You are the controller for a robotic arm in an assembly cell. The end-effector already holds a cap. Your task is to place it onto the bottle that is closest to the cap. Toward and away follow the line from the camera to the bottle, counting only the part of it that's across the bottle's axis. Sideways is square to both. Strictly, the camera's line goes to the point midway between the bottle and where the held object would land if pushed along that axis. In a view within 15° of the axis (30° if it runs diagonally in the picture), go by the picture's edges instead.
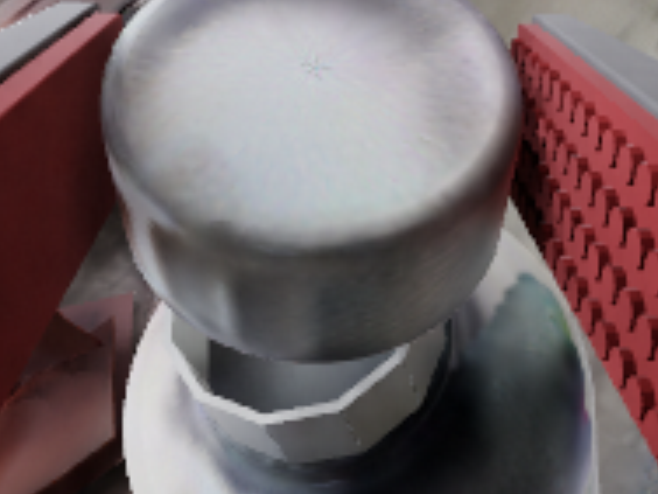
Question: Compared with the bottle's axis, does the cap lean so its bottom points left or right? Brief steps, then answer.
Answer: Bottom at (314, 189)
20 mm back along its center line: (317, 83)
If it were straight, that would be at (271, 86)
The difference has a component of 42.9 px right
At about 8.95 px/mm, that's 42.9 / 8.95 = 4.8 mm
Its rear end leans asin(4.8 / 20) = 14° that way, so its bottom points left
Answer: left
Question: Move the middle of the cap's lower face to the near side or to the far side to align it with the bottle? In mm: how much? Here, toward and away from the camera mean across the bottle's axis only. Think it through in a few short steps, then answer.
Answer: Bottom at (314, 189), bottle at (291, 286)
Gap along the axis ≈ 23.6 mm
Pushed straight on, it lands at (353, 280)
Its miss has a component of 22.3 px to the near side
Scale that way ≈ 5.68 px/mm
Offset = 22.3 / 5.68 = 3.9 mm
Answer: 3.9 mm to the far side
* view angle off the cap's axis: 36°
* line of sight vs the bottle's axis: 33°
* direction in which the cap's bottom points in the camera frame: [-0.03, 0.65, 0.76]
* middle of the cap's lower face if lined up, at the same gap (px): (244, 197)
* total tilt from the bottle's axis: 15°
